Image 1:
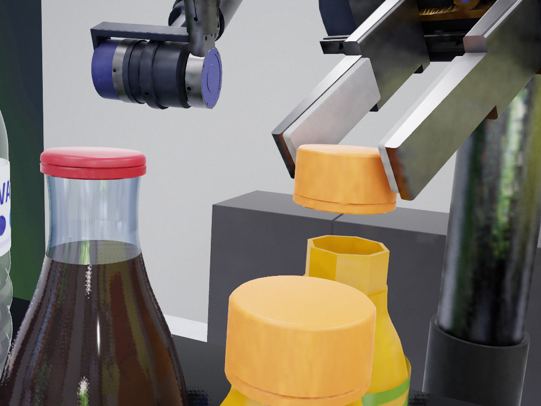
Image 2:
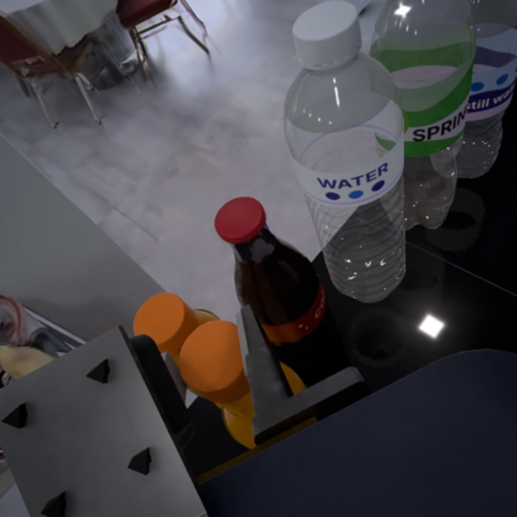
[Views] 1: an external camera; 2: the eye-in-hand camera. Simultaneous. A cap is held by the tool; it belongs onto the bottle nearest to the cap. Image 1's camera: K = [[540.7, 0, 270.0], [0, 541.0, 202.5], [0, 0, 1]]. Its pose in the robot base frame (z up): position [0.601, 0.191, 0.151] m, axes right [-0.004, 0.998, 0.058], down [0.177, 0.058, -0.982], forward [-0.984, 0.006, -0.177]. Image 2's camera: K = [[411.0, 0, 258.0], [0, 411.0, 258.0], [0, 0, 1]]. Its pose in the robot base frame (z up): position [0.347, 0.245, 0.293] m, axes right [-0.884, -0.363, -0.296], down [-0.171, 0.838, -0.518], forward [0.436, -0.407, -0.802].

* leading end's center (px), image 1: [343, 204]
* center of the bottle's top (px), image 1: [347, 244]
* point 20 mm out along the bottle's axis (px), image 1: [352, 184]
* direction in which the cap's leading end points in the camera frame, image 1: [-0.06, 0.98, 0.18]
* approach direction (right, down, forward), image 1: [-0.06, 0.98, 0.18]
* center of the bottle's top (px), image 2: [238, 382]
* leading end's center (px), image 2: [227, 367]
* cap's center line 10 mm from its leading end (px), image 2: [219, 360]
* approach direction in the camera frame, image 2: [0.30, 0.52, 0.80]
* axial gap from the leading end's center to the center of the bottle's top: 14 mm
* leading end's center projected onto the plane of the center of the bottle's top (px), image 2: [237, 375]
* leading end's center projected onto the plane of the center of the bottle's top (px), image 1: [340, 245]
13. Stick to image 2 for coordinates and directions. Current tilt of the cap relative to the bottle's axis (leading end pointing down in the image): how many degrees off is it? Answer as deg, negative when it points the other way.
0
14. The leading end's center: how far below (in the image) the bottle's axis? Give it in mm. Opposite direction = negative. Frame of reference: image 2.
-3
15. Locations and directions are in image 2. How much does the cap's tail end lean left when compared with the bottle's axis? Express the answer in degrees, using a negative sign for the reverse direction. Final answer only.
0
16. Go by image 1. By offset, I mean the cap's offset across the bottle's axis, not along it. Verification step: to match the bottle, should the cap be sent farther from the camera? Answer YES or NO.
YES
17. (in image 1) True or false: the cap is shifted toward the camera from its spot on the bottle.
True
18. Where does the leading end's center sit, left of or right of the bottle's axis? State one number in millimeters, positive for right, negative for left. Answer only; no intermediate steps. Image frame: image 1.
-2
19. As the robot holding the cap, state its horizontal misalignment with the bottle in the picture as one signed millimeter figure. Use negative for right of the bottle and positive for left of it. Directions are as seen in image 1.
+2 mm
